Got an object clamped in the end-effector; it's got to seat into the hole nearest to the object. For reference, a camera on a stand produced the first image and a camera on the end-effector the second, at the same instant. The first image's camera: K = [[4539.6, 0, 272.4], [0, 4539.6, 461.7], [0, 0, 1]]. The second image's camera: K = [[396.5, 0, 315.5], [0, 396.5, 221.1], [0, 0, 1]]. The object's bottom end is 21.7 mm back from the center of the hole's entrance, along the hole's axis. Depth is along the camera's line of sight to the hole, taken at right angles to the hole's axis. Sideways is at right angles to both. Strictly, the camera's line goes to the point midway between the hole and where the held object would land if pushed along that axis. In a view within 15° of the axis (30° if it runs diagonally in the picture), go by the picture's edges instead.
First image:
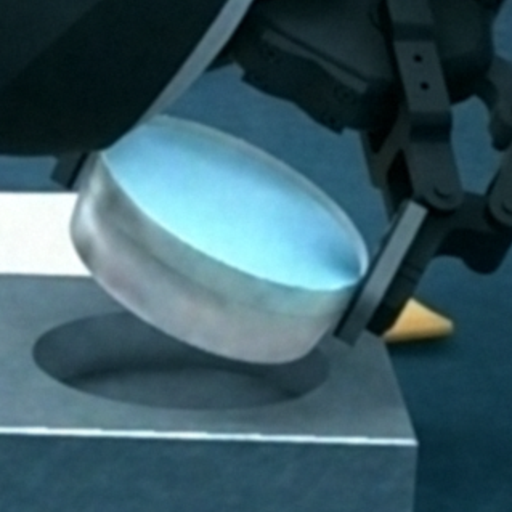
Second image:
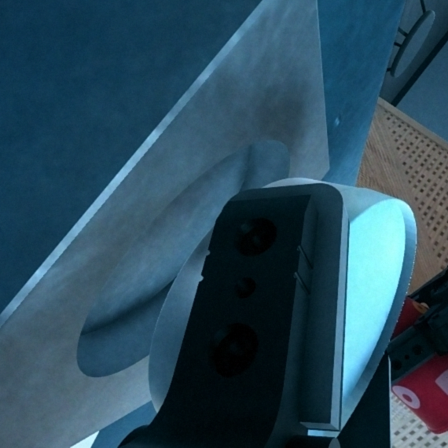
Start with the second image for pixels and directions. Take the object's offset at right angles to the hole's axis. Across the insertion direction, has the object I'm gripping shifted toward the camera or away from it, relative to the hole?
It has shifted toward the camera.

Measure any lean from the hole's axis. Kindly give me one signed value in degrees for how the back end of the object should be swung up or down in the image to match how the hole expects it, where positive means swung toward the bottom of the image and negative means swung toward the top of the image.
+6°

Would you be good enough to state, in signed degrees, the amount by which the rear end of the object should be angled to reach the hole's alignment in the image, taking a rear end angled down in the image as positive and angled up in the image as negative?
+6°

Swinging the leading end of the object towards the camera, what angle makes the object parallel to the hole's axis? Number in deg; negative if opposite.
23

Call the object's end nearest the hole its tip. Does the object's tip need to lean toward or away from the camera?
It needs to lean toward the camera.
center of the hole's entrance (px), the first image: (181, 358)
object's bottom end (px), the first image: (191, 282)
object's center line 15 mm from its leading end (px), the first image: (216, 236)
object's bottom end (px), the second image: (263, 302)
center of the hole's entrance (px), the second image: (204, 258)
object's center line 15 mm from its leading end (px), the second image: (306, 328)
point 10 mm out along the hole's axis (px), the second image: (231, 279)
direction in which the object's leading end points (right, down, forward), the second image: [-0.81, -0.34, 0.48]
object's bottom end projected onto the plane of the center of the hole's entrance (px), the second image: (204, 256)
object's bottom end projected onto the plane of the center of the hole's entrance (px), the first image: (186, 359)
